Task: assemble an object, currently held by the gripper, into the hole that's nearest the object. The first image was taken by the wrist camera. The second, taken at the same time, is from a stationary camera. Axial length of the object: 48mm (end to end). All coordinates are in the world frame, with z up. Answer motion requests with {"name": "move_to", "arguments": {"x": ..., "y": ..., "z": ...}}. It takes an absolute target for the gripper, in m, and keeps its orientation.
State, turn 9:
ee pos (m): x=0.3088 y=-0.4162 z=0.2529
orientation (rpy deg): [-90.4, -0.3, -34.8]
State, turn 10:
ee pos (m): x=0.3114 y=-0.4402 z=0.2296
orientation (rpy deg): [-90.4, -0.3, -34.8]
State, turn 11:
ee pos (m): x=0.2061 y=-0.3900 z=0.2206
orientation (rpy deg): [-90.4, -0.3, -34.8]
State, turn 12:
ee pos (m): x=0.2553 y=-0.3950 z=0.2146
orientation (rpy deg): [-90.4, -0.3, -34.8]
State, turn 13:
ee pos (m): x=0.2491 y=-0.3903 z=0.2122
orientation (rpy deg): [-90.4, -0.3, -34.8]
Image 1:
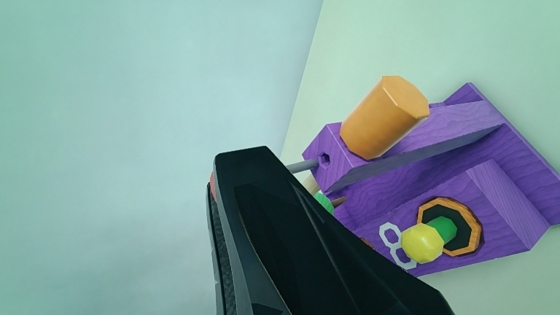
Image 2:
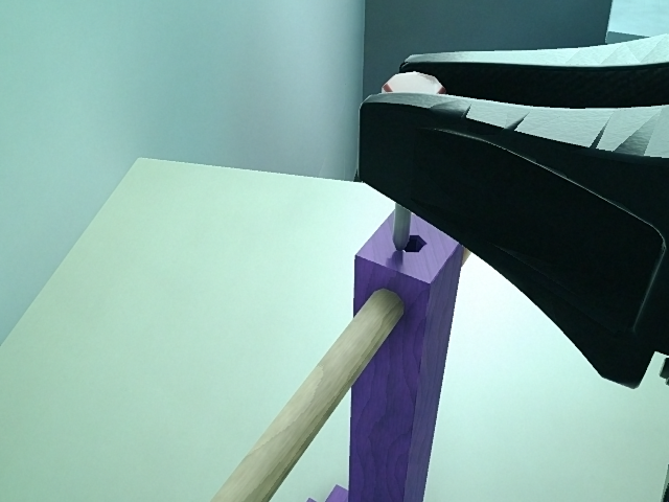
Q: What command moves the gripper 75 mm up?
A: {"name": "move_to", "arguments": {"x": 0.2491, "y": -0.3903, "z": 0.2872}}
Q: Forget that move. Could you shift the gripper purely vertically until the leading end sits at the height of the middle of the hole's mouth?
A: {"name": "move_to", "arguments": {"x": 0.2491, "y": -0.3903, "z": 0.2117}}
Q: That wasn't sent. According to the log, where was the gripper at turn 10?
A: x=0.3114 y=-0.4402 z=0.2296
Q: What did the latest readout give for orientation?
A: [-90.4, -0.3, -34.8]
